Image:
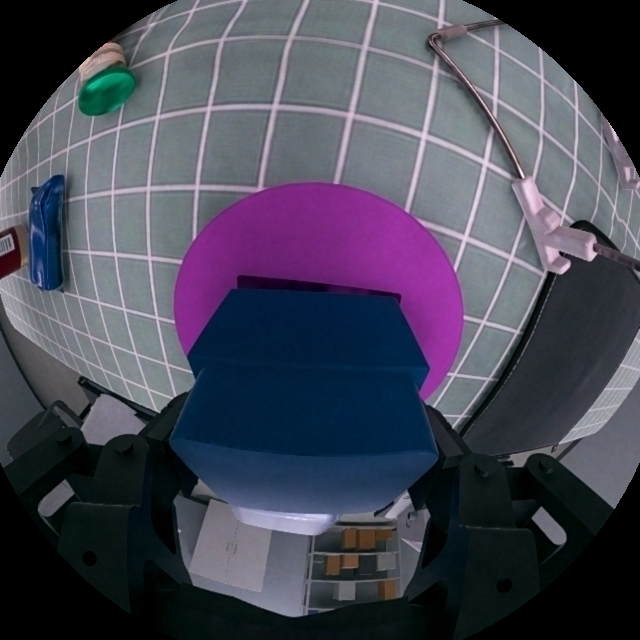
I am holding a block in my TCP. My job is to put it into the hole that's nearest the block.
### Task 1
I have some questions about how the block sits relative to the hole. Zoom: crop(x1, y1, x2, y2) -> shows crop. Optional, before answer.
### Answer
crop(130, 200, 470, 540)
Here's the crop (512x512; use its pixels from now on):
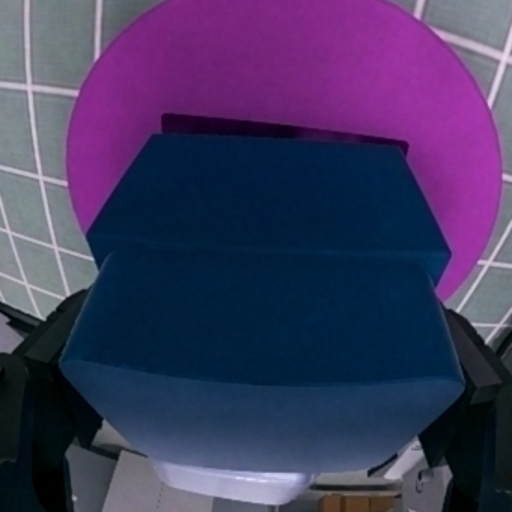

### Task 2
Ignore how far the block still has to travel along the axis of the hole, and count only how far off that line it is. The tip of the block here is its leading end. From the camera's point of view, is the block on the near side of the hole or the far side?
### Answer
The near side.

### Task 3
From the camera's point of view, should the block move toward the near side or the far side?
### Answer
Toward the far side.

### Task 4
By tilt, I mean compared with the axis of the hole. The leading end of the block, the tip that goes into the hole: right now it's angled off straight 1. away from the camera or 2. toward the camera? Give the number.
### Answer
2

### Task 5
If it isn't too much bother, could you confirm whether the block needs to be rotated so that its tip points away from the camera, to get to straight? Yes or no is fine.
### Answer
Yes

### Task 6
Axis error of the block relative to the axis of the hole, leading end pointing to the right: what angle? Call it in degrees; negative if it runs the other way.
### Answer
-4

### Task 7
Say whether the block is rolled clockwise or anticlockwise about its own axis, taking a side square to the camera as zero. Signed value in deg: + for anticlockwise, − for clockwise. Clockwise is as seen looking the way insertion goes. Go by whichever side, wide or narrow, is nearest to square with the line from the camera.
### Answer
+1

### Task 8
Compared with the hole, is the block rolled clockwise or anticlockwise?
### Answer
anticlockwise

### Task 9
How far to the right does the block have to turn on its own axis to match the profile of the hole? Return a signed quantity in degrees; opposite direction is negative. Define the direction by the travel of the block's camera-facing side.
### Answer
+2

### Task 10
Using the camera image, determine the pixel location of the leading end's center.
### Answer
(270, 235)

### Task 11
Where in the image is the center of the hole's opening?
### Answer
(273, 229)

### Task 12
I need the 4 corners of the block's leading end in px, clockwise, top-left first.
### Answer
(149, 132), (401, 145), (357, 304), (179, 295)

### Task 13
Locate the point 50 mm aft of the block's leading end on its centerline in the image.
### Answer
(261, 401)

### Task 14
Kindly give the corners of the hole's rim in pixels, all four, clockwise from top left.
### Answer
(160, 112), (410, 141), (358, 311), (176, 288)

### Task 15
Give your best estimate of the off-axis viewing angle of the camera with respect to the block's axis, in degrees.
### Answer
42°

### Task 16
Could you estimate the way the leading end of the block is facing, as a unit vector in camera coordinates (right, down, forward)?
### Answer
[0.01, -0.55, 0.84]

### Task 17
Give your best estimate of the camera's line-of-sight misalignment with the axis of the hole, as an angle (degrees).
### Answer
37°

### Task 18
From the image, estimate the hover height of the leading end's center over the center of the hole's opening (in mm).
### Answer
5 mm

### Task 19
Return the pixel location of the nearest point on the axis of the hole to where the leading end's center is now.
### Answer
(272, 238)

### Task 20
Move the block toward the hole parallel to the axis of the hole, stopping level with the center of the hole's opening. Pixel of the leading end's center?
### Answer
(272, 226)

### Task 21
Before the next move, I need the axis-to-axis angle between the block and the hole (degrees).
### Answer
5°
